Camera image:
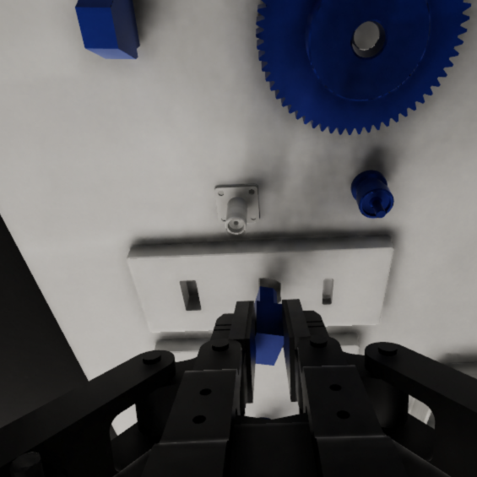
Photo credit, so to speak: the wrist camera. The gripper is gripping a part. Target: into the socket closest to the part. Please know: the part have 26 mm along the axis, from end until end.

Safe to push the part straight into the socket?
No. Tilt the part's tail end 4° toward the camera, pivoting on its leading end. Move the part 0.25 cm right and 0.31 cm away from the camera. Then guide it straight in.
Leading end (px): (264, 299)
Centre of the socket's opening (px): (269, 292)
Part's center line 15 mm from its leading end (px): (265, 327)
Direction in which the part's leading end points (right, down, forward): [-0.02, -0.67, 0.74]
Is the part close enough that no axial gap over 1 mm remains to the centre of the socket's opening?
No
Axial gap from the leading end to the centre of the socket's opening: 0.76 cm
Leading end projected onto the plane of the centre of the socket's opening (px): (264, 288)
